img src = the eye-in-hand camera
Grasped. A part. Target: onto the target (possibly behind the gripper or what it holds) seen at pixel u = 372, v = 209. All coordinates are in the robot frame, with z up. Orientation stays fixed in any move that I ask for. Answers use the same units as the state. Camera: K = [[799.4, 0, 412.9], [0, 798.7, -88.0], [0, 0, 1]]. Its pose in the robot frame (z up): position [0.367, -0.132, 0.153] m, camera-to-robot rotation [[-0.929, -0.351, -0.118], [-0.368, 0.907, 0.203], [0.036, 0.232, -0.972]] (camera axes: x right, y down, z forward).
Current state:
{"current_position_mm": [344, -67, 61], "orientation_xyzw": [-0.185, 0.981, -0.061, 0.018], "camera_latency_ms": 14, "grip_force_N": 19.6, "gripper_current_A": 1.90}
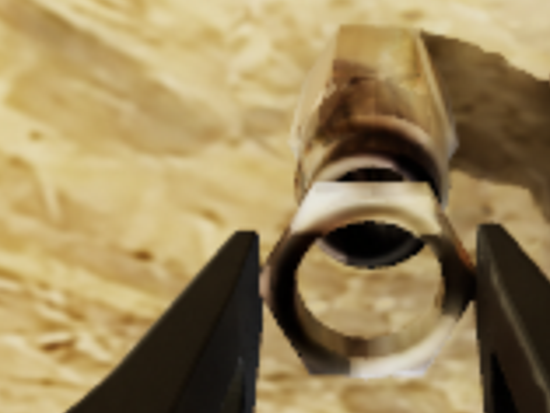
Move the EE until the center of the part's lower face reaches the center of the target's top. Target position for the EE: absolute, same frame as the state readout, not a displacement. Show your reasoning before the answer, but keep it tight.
Now at [344, -67, 61]
Move by [-1, 1, -16]
x: 344 - 1 = 343
y: -67 + 1 = -66
z: 61 - 16 = 45
Answer: [343, -66, 45]
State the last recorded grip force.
19.6 N
